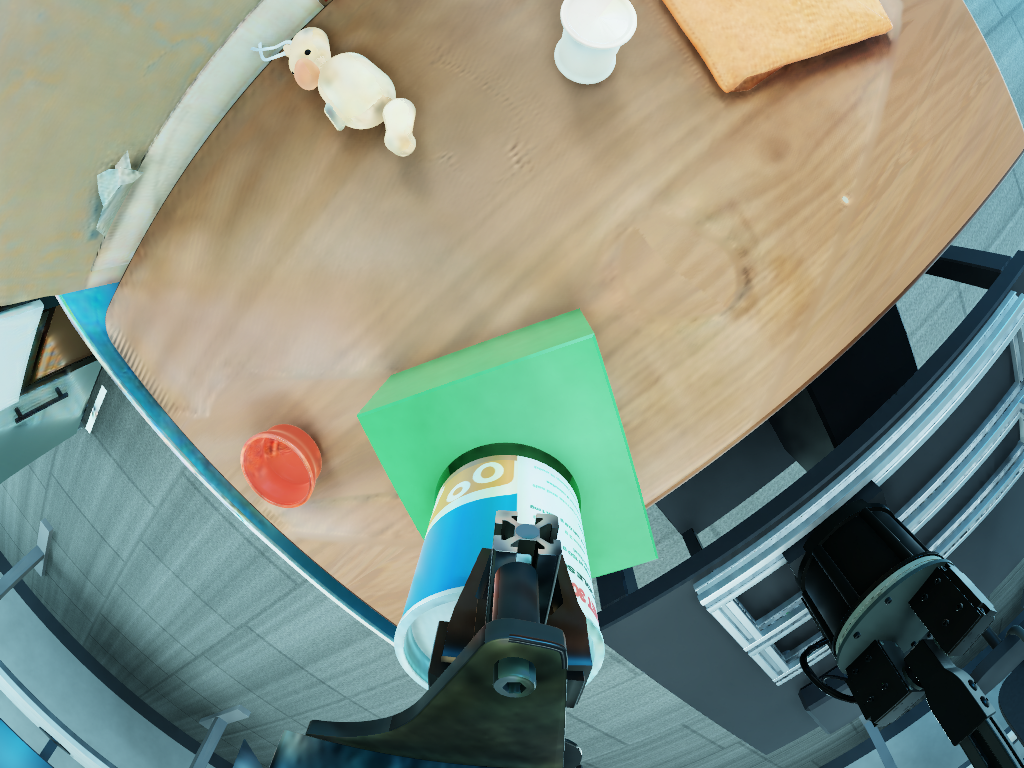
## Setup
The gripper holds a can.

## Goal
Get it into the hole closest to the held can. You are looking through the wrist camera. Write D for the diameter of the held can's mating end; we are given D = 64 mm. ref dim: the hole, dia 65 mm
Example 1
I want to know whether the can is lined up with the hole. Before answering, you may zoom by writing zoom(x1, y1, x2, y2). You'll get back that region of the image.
zoom(370, 360, 660, 650)
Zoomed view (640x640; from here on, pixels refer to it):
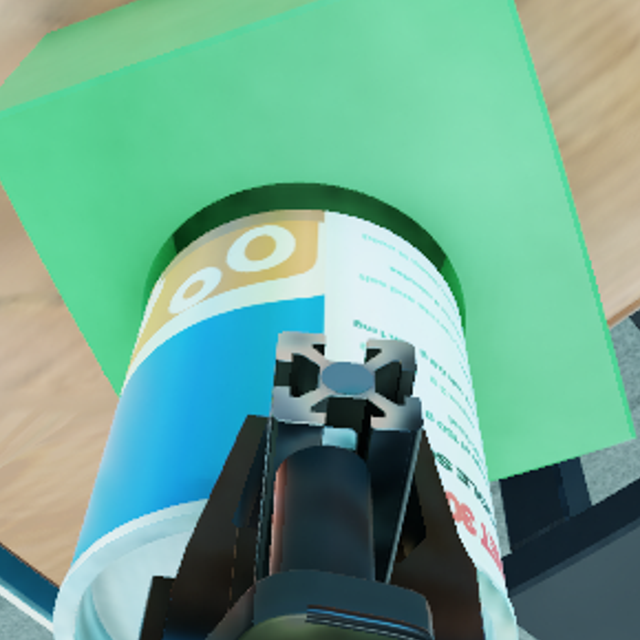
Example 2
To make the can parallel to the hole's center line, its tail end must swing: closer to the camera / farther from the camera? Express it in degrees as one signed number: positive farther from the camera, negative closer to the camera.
0
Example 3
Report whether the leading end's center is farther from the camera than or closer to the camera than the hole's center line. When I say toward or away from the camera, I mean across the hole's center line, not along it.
Farther
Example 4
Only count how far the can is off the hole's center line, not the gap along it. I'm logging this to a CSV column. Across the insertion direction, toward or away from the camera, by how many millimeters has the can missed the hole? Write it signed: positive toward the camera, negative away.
-4.2
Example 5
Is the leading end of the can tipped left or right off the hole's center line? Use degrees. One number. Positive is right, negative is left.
-1
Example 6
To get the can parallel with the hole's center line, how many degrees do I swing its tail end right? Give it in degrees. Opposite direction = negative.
-1
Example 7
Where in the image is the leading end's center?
[302, 347]
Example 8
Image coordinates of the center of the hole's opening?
[302, 326]
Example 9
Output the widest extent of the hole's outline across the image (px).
324 px
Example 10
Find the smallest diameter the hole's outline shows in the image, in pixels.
263 px
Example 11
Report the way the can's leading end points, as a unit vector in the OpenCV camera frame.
[0.02, -0.33, 0.94]
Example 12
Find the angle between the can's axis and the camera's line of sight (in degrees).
36 degrees
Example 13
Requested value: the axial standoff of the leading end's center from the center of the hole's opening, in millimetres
1.5 mm
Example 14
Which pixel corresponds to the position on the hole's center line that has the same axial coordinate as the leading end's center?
[302, 330]
